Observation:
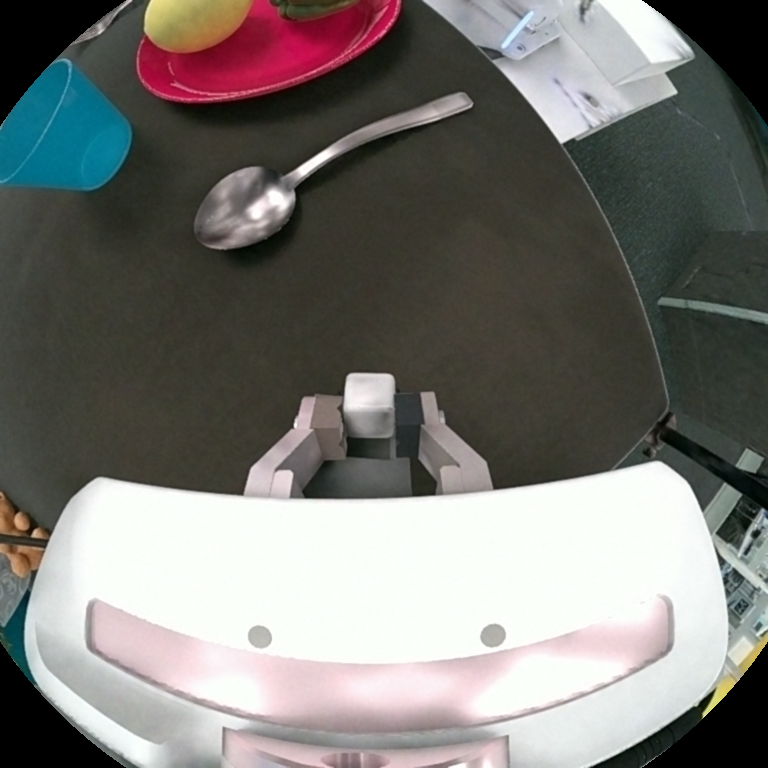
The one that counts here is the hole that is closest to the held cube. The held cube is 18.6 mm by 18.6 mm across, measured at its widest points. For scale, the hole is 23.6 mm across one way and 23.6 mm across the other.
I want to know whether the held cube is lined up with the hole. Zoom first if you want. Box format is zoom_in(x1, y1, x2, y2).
zoom_in(310, 360, 430, 480)
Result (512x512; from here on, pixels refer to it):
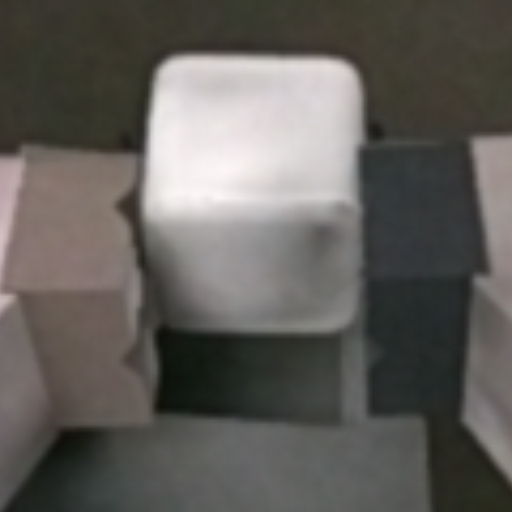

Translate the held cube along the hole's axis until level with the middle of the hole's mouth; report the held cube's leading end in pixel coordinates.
(245, 302)

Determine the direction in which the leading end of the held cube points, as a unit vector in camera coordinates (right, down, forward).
[-0.04, 0.71, 0.71]

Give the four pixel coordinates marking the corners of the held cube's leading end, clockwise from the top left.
(166, 185), (347, 188), (353, 340), (155, 337)

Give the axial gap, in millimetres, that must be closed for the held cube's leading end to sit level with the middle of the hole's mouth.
7 mm

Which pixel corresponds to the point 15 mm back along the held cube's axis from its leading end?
(256, 151)

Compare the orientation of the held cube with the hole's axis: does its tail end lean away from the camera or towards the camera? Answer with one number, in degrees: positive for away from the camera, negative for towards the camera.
1

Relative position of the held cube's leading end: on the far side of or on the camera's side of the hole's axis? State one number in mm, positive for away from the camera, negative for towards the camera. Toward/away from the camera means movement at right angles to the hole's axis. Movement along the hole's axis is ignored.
2

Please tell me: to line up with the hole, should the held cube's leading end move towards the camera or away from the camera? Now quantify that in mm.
Towards, 2 mm

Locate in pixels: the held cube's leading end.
(255, 259)

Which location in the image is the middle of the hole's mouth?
(244, 315)

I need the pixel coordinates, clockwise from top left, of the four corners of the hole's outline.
(132, 208), (358, 231), (366, 430), (115, 409)

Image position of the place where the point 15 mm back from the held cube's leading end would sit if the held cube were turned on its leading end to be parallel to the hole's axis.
(280, 158)

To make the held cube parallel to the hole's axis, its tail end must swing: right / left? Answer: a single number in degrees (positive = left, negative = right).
-8

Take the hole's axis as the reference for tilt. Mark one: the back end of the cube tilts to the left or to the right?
left
